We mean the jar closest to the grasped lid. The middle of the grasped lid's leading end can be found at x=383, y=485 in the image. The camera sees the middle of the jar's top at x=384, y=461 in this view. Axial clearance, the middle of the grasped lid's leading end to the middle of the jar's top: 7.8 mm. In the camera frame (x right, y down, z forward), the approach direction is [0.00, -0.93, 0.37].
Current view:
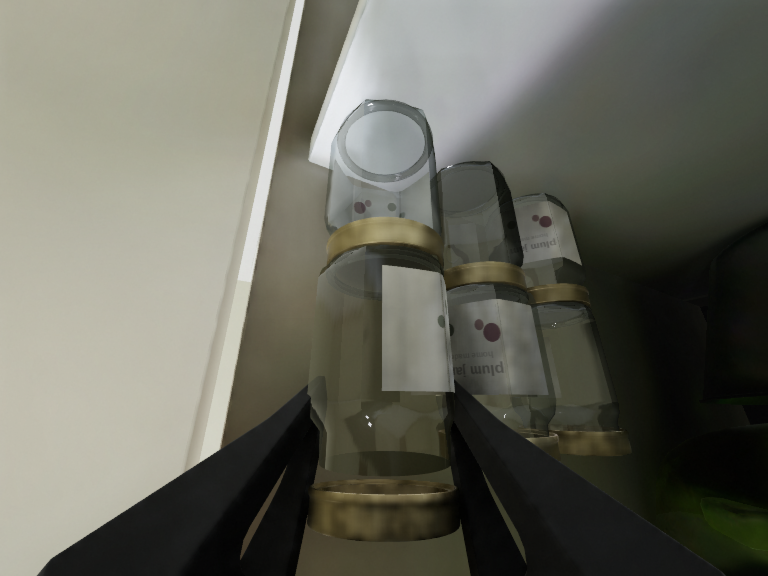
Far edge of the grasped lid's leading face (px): x=383, y=479
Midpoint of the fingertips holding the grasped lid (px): x=384, y=389
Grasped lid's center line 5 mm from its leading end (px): x=383, y=504
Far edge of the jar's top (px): x=384, y=450
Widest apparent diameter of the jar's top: 133 px
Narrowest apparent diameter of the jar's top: 26 px
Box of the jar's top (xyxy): [318, 451, 451, 476]
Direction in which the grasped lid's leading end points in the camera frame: [0.01, -0.87, 0.50]
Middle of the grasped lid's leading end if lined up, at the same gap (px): x=384, y=490
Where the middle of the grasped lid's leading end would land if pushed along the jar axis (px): x=383, y=457
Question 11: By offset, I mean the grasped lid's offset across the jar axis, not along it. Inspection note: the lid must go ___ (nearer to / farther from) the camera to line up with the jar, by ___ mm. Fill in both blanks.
Nearer to, 6 mm
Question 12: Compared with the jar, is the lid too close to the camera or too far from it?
Too far
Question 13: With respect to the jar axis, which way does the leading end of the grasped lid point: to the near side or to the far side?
Far side
